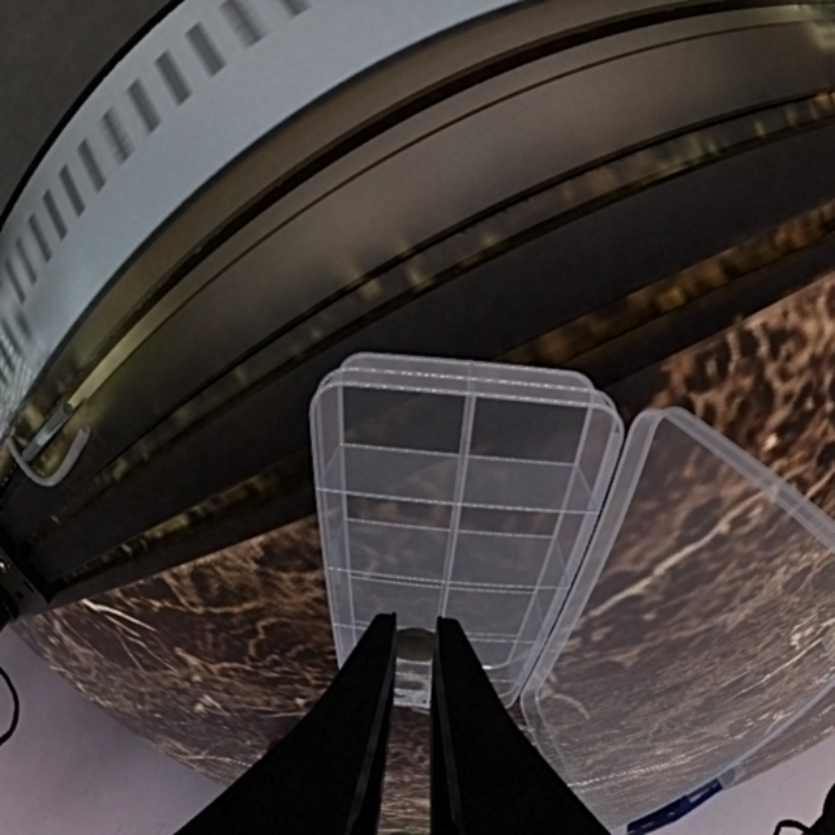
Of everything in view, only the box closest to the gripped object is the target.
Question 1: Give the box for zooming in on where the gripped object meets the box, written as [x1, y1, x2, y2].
[240, 460, 580, 800]
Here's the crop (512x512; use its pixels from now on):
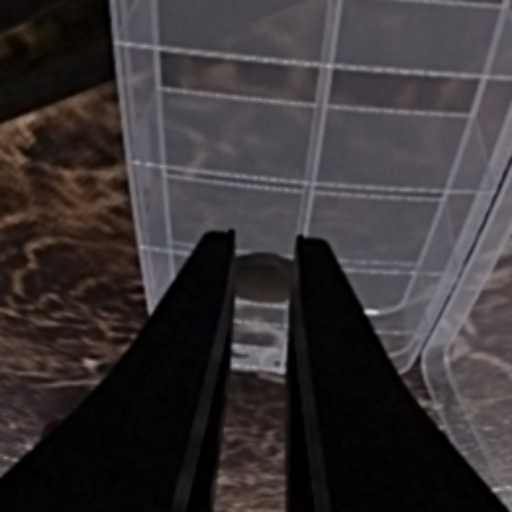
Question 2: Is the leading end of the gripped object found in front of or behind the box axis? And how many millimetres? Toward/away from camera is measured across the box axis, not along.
In front, 3.0 mm
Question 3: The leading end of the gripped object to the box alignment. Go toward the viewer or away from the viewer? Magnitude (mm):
Away, 3.0 mm
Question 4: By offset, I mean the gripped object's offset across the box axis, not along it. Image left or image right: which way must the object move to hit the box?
Image left
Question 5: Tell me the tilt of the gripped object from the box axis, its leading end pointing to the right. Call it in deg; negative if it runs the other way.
-1.5
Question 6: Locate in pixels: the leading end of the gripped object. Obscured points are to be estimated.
[264, 267]
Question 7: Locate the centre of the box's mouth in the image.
[219, 219]
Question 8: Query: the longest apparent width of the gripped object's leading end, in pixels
74 px
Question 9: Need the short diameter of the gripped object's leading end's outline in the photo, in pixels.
39 px
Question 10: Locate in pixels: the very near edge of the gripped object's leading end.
[268, 246]
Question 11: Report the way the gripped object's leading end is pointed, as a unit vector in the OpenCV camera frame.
[0.07, -0.44, 0.89]
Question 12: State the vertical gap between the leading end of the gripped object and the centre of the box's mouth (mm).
10.9 mm
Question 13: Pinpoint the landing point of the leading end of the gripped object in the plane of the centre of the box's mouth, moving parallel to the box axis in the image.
[270, 216]
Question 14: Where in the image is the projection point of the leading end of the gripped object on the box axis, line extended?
[209, 268]
